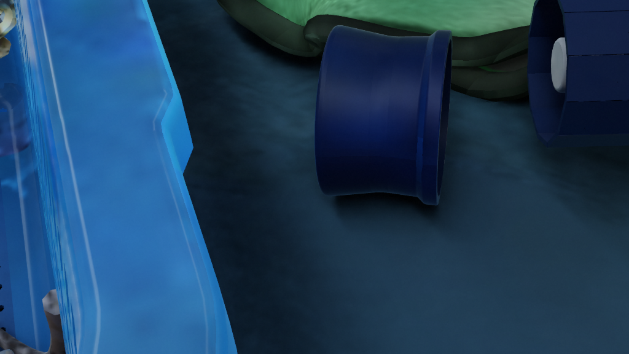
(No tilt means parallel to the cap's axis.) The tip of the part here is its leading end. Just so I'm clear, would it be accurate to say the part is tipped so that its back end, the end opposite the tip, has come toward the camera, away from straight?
No
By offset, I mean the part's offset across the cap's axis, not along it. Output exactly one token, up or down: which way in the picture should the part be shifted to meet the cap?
down
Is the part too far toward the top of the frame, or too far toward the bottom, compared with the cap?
Too far toward the top
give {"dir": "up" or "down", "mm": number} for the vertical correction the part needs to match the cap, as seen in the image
{"dir": "down", "mm": 15.4}
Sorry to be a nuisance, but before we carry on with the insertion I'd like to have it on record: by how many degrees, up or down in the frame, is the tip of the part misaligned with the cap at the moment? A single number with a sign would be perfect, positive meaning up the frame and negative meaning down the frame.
-5°
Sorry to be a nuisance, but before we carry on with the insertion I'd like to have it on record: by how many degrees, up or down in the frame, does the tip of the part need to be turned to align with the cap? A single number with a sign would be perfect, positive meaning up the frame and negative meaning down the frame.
+5°
